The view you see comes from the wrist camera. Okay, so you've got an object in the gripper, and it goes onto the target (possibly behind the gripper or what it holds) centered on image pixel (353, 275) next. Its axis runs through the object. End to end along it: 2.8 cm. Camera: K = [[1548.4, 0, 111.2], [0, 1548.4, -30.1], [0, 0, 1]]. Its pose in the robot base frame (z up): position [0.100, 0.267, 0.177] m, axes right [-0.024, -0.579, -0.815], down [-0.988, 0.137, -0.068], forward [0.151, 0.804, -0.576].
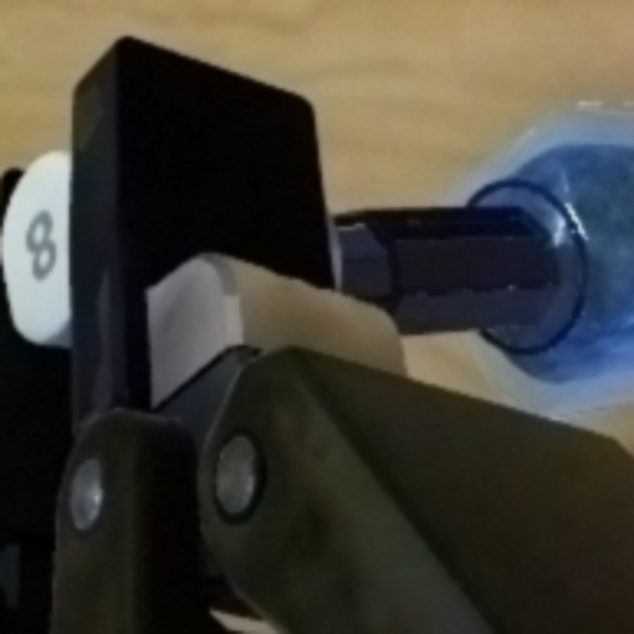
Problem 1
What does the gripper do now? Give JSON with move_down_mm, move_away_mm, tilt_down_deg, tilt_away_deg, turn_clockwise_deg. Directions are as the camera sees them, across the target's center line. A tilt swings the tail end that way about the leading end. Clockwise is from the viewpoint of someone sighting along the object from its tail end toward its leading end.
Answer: {"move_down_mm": 0.9, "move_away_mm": -1.5, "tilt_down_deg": 7, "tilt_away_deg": -3, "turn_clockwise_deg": 0}
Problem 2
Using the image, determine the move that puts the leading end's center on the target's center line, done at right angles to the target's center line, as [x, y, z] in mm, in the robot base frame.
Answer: [-0.8, -1.6, 0.0]
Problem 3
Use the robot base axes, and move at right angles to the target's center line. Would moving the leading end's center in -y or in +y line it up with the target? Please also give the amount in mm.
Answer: 1.6 mm -y
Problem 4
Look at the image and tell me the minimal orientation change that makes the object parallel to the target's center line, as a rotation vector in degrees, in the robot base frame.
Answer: [4, -7, 0]
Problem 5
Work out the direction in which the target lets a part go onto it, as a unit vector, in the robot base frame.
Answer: [0.00, 0.00, -1.00]
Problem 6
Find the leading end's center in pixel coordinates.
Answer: (284, 271)
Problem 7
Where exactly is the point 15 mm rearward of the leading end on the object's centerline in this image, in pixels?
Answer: (158, 257)
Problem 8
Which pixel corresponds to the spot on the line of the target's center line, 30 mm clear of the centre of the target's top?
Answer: (111, 290)
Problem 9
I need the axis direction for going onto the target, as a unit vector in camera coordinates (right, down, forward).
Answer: [0.81, 0.07, 0.58]
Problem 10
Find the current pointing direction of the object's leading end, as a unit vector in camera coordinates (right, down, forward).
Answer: [0.85, 0.18, 0.50]
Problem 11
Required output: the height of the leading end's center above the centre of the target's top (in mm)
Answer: 7.9
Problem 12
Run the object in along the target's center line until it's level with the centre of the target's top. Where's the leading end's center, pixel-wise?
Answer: (342, 267)
